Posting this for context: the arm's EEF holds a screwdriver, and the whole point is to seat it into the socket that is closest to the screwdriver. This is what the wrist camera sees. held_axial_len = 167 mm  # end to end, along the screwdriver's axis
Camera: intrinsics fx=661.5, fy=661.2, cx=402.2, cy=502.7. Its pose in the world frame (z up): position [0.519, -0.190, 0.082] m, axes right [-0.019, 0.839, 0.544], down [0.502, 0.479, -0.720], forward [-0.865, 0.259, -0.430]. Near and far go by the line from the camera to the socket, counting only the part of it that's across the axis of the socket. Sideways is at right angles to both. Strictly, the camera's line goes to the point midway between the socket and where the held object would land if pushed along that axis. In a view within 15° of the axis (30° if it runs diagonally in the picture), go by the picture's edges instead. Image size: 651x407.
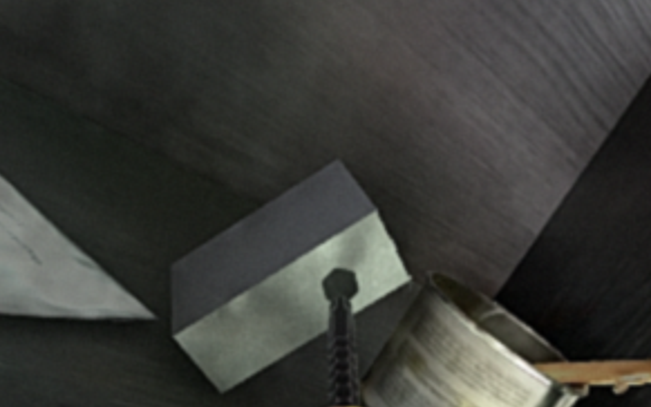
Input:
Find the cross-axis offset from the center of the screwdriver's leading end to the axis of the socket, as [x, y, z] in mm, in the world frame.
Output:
[-0.1, 0.3, 1.1]

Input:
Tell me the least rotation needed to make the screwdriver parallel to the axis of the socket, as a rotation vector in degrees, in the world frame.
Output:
[2, -6, 8]

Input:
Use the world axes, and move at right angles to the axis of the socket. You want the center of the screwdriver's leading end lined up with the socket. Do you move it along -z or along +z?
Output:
+z

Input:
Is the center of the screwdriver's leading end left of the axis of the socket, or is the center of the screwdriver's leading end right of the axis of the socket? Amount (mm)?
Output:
left, 1 mm

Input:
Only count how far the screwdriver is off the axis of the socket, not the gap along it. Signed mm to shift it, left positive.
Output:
-1 mm
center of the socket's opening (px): (340, 286)
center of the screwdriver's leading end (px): (340, 296)
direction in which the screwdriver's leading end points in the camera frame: [-0.08, -0.66, 0.74]
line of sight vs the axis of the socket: 25°
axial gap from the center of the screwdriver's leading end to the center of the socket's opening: 4 mm
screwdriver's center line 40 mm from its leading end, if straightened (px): (377, 375)
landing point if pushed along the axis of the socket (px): (337, 289)
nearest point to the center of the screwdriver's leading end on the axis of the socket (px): (343, 293)
